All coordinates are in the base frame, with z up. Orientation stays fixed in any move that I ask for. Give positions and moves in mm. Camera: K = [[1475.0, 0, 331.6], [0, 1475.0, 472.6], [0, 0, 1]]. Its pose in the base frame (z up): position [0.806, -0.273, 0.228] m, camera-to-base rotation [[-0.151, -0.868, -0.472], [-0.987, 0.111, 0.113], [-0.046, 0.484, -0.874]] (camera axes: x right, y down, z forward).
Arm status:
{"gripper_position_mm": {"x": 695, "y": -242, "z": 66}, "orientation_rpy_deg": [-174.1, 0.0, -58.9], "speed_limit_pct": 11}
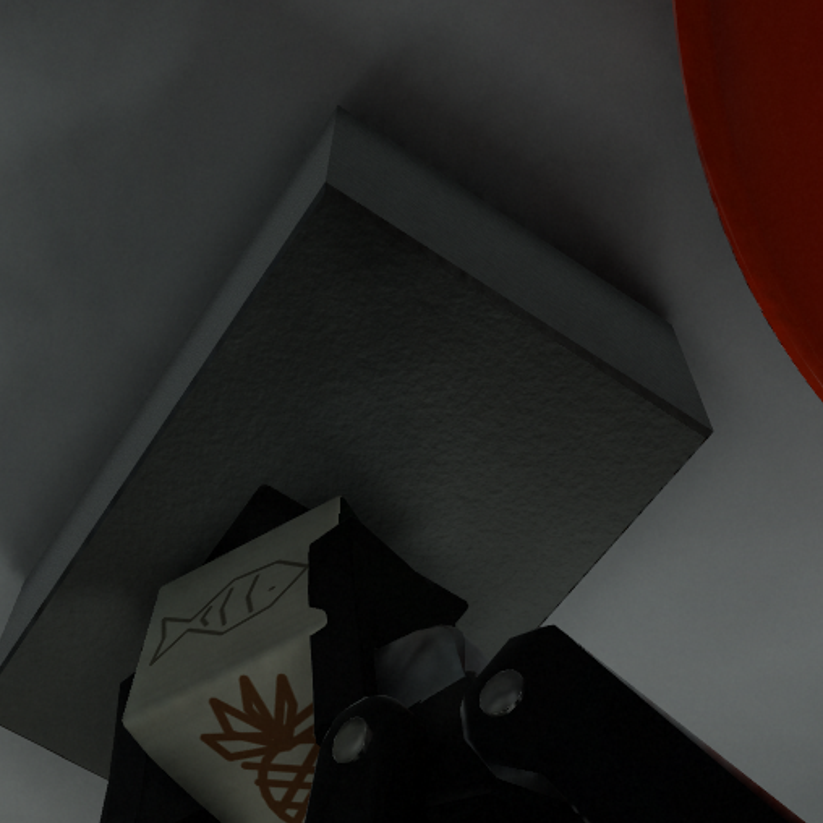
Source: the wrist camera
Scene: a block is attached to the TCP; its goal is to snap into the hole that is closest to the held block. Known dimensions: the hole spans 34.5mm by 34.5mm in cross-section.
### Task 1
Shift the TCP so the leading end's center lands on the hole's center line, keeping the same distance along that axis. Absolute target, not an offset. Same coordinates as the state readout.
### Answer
{"x": 693, "y": -241, "z": 66}
